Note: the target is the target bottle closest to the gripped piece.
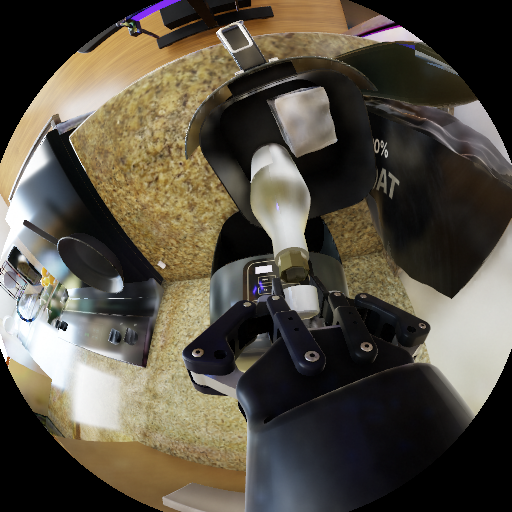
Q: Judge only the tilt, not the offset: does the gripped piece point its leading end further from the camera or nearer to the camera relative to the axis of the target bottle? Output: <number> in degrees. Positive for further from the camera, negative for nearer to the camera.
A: -11
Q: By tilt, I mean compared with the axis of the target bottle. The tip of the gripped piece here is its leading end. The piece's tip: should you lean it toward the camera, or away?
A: away
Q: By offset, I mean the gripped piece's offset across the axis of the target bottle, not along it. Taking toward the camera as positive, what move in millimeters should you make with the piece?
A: 7.3 mm
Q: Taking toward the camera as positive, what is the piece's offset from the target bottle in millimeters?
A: -7.3 mm
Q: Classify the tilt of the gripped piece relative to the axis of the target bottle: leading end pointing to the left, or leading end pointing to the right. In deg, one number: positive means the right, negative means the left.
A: +2
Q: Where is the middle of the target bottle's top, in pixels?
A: (294, 275)
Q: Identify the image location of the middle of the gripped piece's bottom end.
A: (298, 292)
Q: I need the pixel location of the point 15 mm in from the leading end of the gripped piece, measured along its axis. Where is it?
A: (300, 309)
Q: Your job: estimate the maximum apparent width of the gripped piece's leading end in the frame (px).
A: 38 px
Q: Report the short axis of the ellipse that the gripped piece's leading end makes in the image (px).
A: 12 px
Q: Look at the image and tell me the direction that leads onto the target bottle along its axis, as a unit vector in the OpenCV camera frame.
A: [-0.01, -0.74, 0.67]
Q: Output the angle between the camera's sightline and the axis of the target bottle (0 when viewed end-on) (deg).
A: 55°
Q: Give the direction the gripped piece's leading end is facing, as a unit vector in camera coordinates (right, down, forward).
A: [-0.03, -0.86, 0.51]
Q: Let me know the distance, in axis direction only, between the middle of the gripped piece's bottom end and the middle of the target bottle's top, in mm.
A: 12.3 mm
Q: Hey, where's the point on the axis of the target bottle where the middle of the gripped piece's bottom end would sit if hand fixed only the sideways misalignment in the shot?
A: (297, 287)
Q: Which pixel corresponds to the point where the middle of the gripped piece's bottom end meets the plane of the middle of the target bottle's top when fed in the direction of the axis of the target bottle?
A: (296, 279)
